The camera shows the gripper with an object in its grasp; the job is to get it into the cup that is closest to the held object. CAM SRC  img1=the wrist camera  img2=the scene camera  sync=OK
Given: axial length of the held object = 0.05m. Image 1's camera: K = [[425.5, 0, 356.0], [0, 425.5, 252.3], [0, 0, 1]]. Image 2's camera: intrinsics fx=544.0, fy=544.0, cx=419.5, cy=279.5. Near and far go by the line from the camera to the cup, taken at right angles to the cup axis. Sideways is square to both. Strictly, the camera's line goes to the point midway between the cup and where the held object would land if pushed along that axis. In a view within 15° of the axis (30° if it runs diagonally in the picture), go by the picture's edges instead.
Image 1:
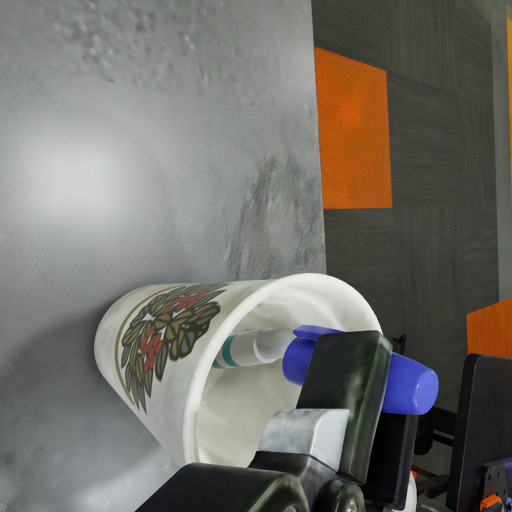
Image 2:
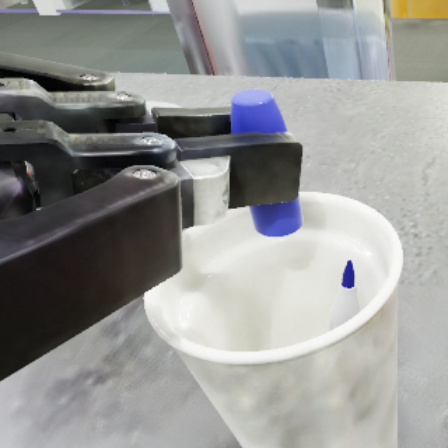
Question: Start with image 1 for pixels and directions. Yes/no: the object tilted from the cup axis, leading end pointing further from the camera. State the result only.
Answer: no
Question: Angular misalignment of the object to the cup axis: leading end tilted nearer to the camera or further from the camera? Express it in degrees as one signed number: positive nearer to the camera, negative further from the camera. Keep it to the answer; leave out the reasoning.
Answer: 4
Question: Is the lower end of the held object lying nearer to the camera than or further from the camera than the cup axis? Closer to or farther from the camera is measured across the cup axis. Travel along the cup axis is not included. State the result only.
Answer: nearer
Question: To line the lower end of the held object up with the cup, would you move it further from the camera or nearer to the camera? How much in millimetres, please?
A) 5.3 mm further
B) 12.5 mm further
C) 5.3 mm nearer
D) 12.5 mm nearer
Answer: B
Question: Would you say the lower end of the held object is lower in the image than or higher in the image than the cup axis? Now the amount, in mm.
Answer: higher, 11.9 mm
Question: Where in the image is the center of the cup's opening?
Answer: [309, 398]
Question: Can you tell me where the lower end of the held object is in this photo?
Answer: [302, 358]
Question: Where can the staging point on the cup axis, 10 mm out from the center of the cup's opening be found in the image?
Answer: [327, 405]
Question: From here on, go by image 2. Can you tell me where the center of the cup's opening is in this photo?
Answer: [275, 260]
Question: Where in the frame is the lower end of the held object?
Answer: [279, 223]
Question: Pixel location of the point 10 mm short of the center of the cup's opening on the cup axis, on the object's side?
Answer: [269, 238]
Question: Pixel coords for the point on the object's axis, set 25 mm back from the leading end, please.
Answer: [266, 166]
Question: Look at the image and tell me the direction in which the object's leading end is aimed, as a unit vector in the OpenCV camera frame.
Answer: [-0.01, 0.72, 0.70]
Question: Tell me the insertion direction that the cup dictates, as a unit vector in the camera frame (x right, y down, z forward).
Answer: [0.05, 0.74, 0.67]
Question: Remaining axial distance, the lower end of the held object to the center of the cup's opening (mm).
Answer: 3.7 mm
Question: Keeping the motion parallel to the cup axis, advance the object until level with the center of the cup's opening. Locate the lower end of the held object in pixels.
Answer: [281, 231]
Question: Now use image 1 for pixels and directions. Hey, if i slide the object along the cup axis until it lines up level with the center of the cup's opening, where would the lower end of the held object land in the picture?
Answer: [295, 356]
